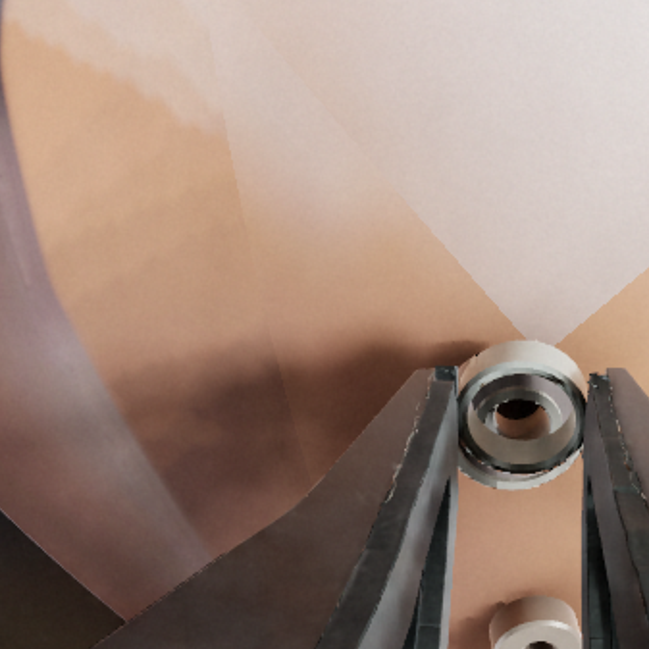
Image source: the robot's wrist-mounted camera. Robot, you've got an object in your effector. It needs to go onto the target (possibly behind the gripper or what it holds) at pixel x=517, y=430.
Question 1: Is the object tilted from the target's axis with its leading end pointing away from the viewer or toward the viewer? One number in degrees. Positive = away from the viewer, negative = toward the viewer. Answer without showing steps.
-1
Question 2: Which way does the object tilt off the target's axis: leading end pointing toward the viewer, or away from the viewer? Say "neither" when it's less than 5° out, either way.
neither
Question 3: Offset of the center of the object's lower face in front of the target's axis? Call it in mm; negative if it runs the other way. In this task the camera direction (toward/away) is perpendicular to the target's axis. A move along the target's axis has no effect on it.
+7.4
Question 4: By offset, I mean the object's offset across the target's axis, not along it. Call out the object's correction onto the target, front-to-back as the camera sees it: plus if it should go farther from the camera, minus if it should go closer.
+7.4 mm
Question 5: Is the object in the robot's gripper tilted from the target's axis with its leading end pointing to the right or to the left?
Right
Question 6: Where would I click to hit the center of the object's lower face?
[522, 395]
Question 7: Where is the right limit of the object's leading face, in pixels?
[586, 382]
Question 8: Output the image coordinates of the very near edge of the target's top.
[498, 366]
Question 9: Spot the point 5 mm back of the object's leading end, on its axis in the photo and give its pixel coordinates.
[521, 414]
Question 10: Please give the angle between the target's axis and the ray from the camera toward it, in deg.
31°
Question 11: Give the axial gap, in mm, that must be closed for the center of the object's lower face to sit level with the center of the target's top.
3.8 mm
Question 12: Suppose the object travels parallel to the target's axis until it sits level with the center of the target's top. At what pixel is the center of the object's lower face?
[519, 383]
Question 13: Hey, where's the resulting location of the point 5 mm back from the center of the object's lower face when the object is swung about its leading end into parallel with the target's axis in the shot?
[528, 412]
